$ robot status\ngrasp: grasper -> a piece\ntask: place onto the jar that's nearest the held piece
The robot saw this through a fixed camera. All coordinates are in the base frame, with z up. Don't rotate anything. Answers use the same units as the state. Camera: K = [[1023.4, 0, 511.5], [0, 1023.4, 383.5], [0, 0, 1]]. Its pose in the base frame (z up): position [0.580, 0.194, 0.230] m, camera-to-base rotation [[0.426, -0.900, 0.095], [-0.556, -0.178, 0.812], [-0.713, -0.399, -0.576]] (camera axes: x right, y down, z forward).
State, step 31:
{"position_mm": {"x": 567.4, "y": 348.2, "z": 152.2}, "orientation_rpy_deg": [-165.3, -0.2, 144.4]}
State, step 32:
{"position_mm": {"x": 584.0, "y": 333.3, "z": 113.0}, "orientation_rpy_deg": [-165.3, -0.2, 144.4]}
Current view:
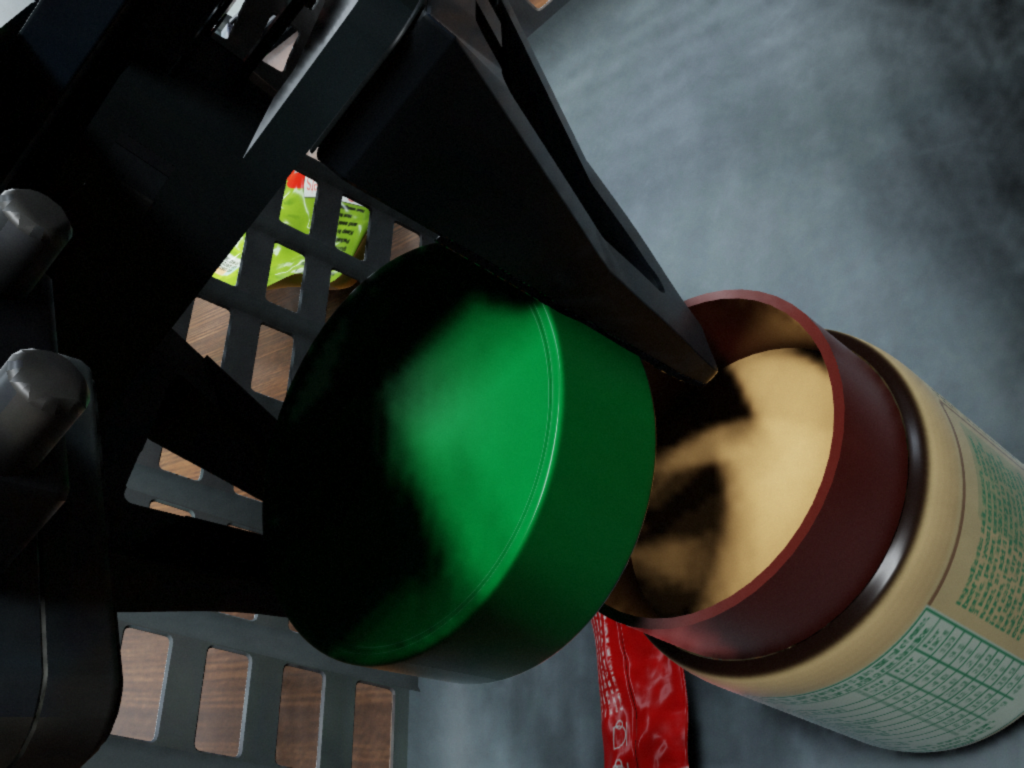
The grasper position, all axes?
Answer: {"x": 584.0, "y": 333.3, "z": 113.0}

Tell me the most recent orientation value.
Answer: [-165.3, -0.2, 144.4]

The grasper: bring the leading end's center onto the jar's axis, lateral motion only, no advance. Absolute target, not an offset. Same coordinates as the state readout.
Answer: {"x": 601.0, "y": 317.5, "z": 113.0}

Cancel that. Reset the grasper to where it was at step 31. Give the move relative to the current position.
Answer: {"x": -16.6, "y": 14.9, "z": 39.2}

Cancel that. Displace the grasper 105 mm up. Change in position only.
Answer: {"x": 0.0, "y": 0.0, "z": 105.0}
